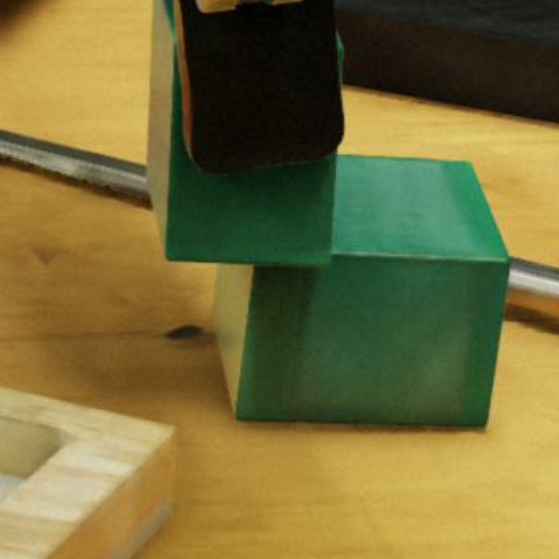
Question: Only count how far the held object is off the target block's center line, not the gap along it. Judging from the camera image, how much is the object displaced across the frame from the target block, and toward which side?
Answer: 18.8 mm toward the left

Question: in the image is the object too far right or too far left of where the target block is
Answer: too far left

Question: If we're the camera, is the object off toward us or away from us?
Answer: toward us
